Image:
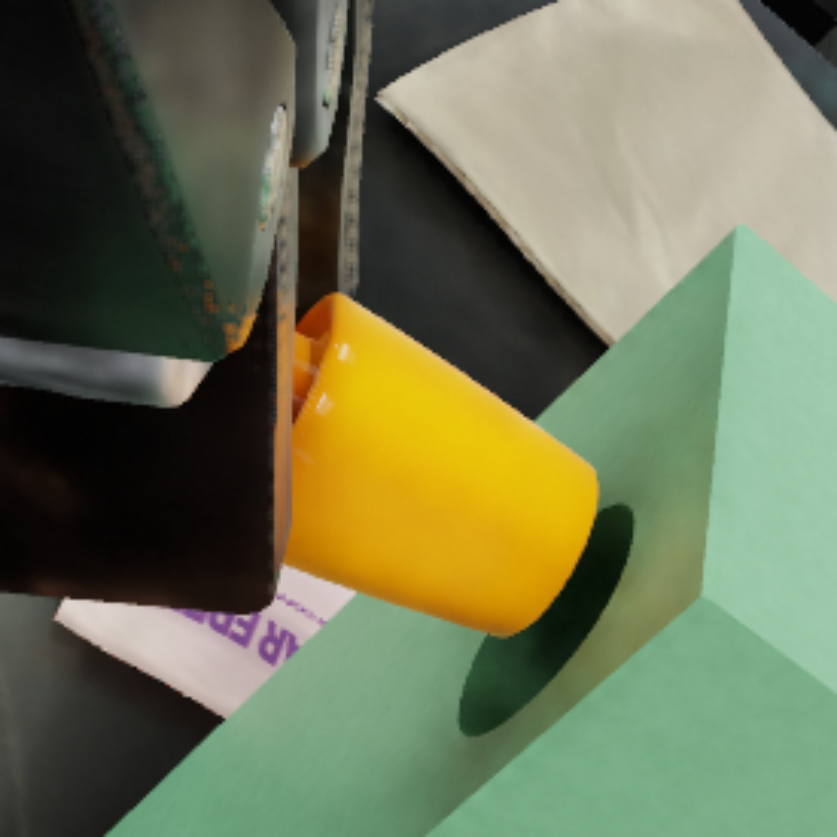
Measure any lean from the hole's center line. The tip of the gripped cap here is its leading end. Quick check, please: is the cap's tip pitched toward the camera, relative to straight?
No
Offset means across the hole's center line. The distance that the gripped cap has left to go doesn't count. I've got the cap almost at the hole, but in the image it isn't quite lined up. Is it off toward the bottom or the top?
top
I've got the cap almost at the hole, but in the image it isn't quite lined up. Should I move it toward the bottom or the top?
bottom
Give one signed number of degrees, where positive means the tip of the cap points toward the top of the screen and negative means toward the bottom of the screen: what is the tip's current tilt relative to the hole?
8
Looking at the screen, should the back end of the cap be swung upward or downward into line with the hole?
upward
